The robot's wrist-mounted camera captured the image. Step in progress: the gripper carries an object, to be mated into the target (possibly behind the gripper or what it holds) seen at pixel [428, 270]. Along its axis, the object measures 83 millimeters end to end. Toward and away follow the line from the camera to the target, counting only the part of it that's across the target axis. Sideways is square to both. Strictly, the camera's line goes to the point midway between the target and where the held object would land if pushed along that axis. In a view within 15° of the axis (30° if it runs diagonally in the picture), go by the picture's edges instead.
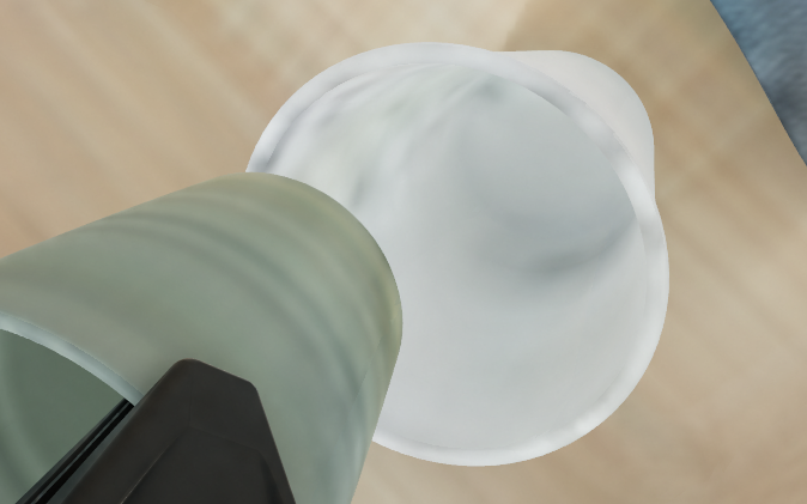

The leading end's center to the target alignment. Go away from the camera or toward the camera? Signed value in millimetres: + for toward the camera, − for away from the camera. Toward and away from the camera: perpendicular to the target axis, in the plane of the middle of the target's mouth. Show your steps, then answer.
Leading end at (277, 296), target at (428, 270)
Gap along the axis ≈ 14.4 mm
Pushed straight in, it lands at (308, 272)
Its miss has a component of 91.9 px away from the camera
Scale that way ≈ 4.25 px/mm
Offset = 91.9 / 4.25 = 21.6 mm
Final answer: 21.6

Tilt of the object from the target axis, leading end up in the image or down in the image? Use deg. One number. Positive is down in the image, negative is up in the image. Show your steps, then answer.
Leading end at (277, 296)
20 mm back along its center line: (232, 343)
If it were straight, that would be at (226, 334)
The difference has a component of 9.7 px down in the image
At about 5.48 px/mm, that's 9.7 / 5.48 = 1.8 mm
Its rear end leans asin(1.8 / 20) = 5° that way, so its leading end points up in the image
Final answer: -5

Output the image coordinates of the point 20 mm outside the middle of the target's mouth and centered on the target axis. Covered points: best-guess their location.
(391, 307)

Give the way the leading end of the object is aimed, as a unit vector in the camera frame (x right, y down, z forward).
[0.42, -0.43, 0.80]

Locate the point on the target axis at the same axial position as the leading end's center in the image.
(402, 296)

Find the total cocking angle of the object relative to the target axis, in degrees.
5
